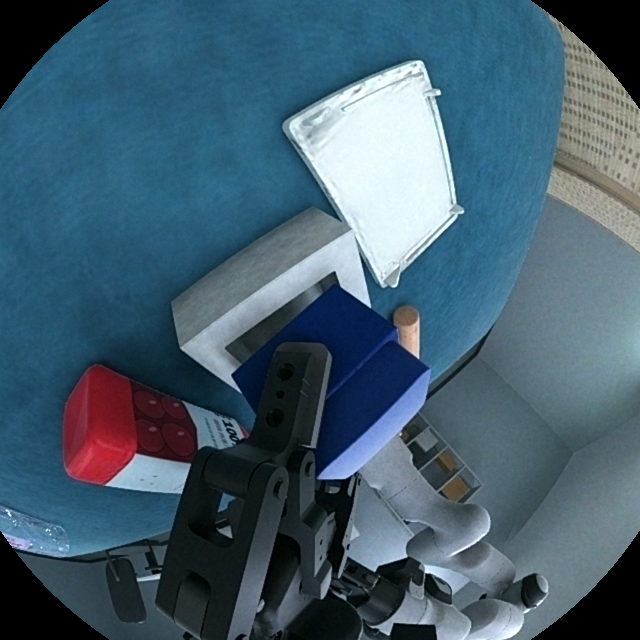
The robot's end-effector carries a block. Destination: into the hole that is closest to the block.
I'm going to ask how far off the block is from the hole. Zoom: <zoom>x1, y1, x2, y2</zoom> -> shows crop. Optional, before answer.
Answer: <zoom>180, 140, 510, 470</zoom>
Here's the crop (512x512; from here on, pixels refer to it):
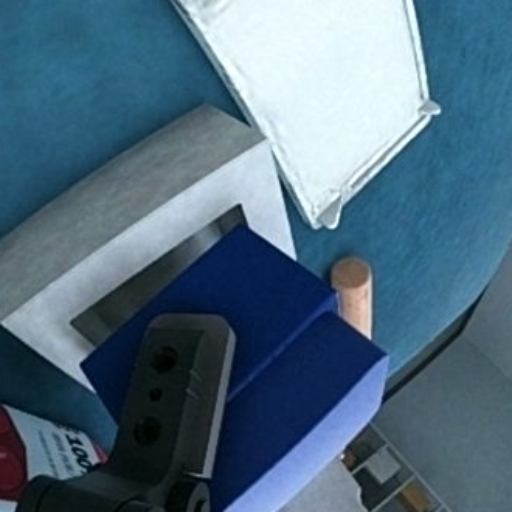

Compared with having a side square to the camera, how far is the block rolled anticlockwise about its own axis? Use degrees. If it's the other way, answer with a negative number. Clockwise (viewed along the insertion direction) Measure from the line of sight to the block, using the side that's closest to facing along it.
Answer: -3

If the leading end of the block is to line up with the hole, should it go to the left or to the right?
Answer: Right

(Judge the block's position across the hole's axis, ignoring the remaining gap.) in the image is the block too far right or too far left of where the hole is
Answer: too far left

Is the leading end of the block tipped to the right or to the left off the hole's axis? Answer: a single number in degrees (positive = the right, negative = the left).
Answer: -7

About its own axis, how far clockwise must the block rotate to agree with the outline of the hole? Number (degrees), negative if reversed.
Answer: 2

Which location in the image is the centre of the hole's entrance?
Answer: [189, 314]

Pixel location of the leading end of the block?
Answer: [197, 338]

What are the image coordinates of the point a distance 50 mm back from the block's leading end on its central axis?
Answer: [298, 441]

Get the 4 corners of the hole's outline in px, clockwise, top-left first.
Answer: [67, 322], [240, 201], [275, 307], [153, 395]

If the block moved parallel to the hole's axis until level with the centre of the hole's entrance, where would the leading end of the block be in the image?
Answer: [183, 319]
